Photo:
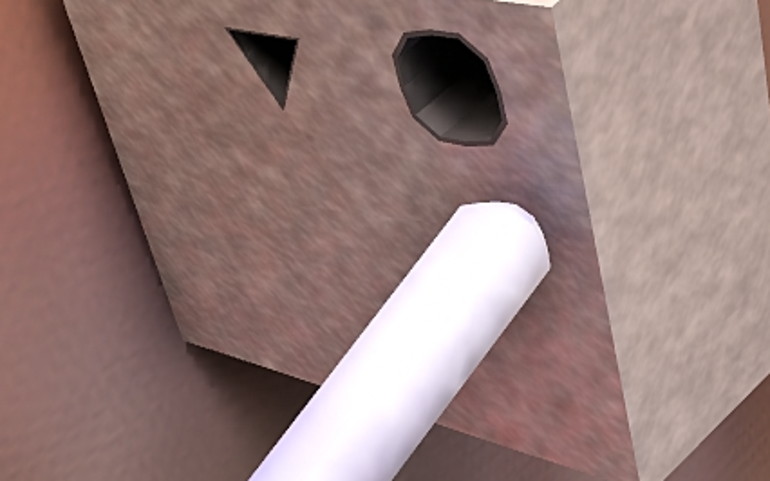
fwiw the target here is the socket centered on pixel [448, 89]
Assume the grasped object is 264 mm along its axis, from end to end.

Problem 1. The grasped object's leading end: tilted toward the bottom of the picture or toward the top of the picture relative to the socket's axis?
Up
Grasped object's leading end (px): (510, 230)
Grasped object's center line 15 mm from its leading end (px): (394, 383)
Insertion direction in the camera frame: [0.72, -0.61, 0.34]
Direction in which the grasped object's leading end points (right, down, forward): [0.60, -0.73, 0.33]
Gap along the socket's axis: 3.0 mm
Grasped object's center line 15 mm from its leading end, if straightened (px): (369, 356)
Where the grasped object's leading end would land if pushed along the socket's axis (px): (537, 206)
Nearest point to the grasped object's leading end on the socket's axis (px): (421, 112)
